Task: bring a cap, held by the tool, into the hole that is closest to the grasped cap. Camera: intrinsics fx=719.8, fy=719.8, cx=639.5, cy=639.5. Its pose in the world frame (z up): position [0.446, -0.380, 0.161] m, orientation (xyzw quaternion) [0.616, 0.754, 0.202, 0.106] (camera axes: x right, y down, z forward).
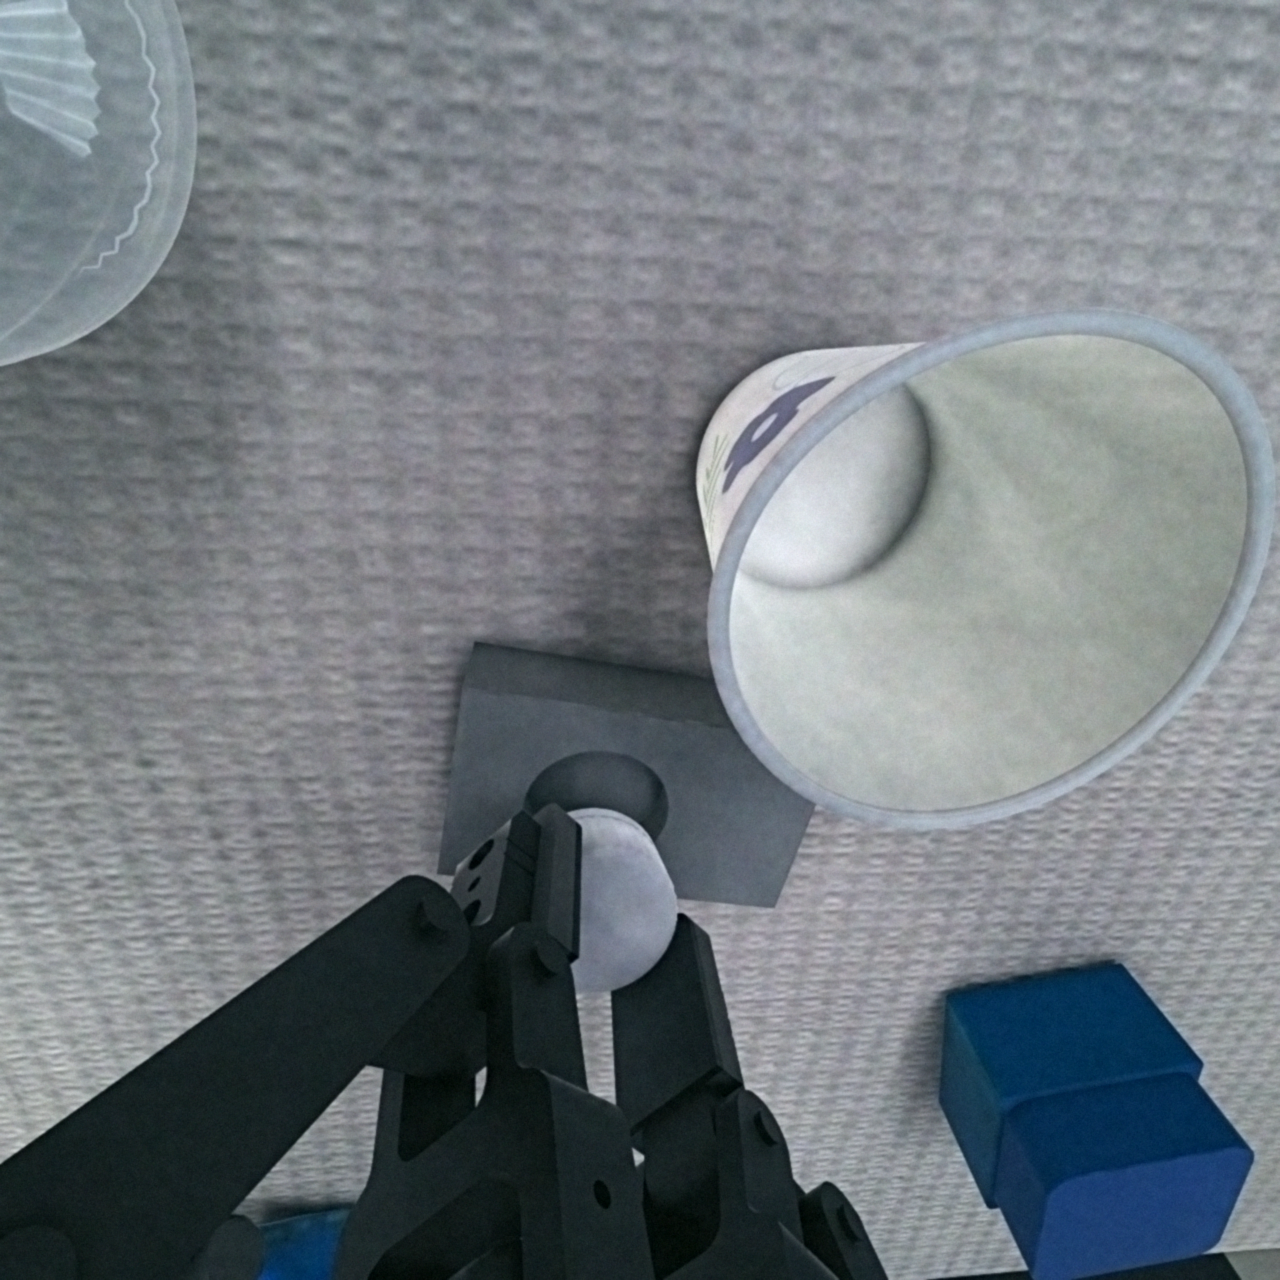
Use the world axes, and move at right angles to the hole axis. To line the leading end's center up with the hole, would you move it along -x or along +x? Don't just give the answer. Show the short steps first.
Move right ≈ 2.7 mm, along [-0.22, 0.97, 0.00]
Move to the far side ≈ -1.9 mm, along [0.97, 0.22, 0.00]
x: 2.7 × -0.22 + -1.9 × 0.97 = -2.4 mm
Answer: -x

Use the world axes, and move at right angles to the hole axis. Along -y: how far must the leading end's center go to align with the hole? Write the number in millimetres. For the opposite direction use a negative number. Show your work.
Move right ≈ 2.7 mm, along [-0.22, 0.97, 0.00]
Move to the far side ≈ -1.9 mm, along [0.97, 0.22, 0.00]
y: 2.7 × 0.97 + -1.9 × 0.22 = 2.2 mm
Answer: -2.2

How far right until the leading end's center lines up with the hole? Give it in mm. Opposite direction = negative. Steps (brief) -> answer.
Leading end at [587, 877], hole at [596, 811]
Gap along the axis ≈ 19.4 mm
Pushed straight in, it lands at [585, 818]
Its miss has a component of 11.3 px left
Scale that way ≈ 4.19 px/mm
Offset = 11.3 / 4.19 = 2.7 mm
Answer: 2.7

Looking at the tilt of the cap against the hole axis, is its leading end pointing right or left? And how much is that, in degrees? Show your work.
Leading end at [587, 877]
10 mm back along its center line: [594, 902]
If it were straight, that would be at [588, 913]
The difference has a component of 6.7 px right
At about 4.95 px/mm, that's 6.7 / 4.95 = 1.4 mm
Its tail end leans asin(1.4 / 10) = 8° that way, so its leading end points left
Answer: left, 8°

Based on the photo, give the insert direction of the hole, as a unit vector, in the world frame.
[0.00, 0.00, -1.00]

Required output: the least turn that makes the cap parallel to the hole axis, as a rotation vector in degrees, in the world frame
[4, 16, 0]

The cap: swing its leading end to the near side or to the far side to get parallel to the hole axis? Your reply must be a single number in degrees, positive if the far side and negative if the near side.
-15

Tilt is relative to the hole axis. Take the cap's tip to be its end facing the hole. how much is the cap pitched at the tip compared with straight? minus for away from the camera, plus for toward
-15°

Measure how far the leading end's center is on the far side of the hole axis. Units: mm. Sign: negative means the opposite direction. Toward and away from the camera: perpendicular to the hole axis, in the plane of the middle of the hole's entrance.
1.9

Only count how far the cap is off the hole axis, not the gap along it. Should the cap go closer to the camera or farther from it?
Closer
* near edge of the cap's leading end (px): [581, 808]
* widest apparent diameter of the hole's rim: 146 px
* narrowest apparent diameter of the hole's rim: 116 px
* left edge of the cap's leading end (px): [511, 887]
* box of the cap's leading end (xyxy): [512, 807, 658, 945]
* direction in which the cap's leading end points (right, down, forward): [-0.22, -0.18, 0.96]
